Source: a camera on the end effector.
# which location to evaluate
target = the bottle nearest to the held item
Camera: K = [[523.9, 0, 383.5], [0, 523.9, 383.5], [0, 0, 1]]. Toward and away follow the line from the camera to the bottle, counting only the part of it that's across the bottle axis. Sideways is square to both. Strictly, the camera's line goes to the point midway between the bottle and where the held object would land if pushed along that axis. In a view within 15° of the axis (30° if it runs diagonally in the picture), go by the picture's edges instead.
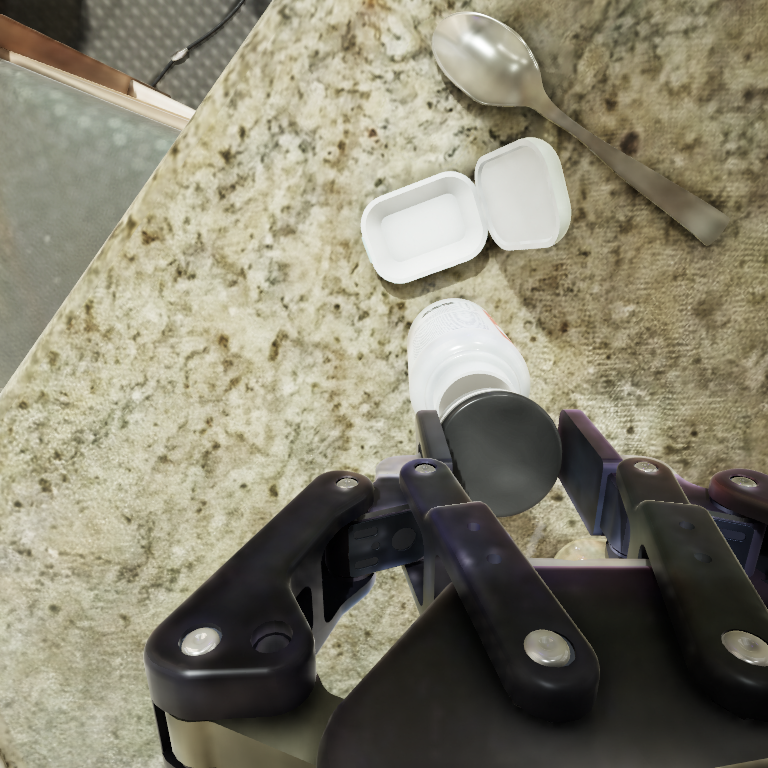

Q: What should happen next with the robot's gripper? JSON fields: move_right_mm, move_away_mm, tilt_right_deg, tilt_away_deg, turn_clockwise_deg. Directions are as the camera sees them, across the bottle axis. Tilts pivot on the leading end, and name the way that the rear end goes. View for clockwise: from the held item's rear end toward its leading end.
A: {"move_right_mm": 0.2, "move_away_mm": -4.2, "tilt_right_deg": -6, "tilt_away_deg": 13, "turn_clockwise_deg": 0}
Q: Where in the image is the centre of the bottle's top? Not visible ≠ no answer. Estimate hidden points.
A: (477, 410)
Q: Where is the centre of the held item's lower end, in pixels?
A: (490, 446)
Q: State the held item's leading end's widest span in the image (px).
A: 120
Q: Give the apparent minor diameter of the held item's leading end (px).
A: 116
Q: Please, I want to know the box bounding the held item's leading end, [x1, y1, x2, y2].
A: [430, 387, 550, 505]
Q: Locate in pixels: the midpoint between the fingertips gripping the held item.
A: (495, 436)
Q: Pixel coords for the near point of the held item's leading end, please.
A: (468, 392)
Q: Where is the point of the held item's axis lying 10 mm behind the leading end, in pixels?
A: (496, 453)
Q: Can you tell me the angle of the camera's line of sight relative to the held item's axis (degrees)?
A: 15
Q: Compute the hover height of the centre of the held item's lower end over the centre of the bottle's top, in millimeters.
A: 23
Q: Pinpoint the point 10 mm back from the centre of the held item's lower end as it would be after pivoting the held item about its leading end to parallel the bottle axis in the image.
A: (495, 460)
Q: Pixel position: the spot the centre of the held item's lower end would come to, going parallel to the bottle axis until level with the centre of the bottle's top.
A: (480, 420)
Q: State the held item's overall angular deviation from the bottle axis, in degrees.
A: 14
